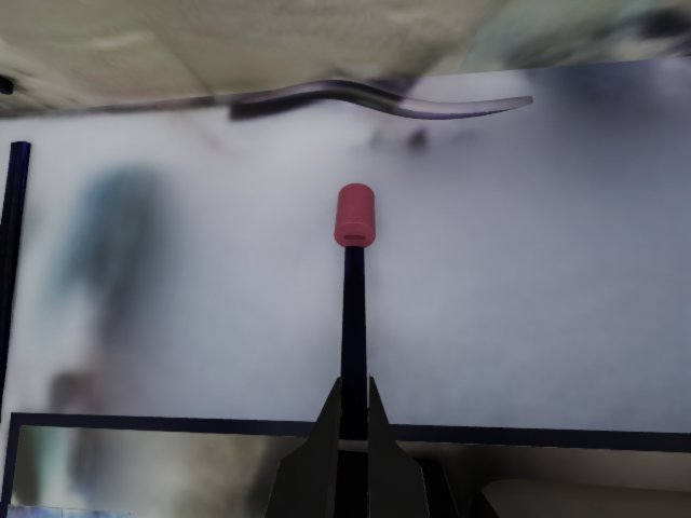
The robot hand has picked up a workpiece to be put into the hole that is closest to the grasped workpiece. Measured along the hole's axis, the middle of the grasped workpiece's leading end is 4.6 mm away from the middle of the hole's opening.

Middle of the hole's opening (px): [354, 237]
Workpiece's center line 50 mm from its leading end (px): [354, 339]
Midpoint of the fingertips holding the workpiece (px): [354, 376]
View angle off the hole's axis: 50°
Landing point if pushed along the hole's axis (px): [354, 240]

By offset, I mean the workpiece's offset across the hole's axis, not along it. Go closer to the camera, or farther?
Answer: Closer.

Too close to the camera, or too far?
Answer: Too far.
